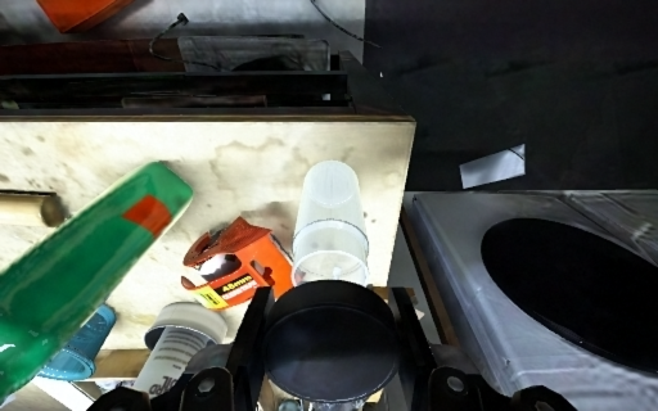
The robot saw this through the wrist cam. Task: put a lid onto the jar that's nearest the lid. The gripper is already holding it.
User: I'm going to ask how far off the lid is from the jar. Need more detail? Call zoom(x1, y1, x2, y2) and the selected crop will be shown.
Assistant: zoom(190, 120, 440, 370)
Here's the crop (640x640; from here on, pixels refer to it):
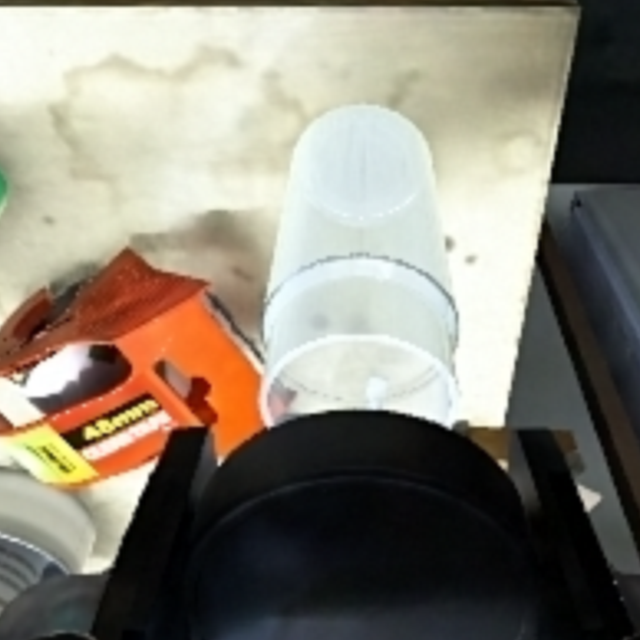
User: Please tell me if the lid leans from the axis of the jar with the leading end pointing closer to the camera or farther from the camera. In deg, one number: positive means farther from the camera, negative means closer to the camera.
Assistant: 11
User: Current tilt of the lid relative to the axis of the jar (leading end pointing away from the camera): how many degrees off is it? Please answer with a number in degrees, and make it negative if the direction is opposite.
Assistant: 11
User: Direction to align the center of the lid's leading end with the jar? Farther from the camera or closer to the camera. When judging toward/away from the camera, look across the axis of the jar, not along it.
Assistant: Farther
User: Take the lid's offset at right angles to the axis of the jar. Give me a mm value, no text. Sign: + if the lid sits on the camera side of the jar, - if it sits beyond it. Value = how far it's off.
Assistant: 9.5
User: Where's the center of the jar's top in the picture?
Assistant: (359, 406)
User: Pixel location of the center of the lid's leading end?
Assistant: (360, 541)
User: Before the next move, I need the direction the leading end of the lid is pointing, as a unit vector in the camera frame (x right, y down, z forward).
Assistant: [0.01, -0.38, 0.92]
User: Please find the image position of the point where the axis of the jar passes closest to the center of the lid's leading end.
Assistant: (357, 574)
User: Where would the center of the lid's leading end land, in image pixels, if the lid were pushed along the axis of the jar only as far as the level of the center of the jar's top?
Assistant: (361, 374)
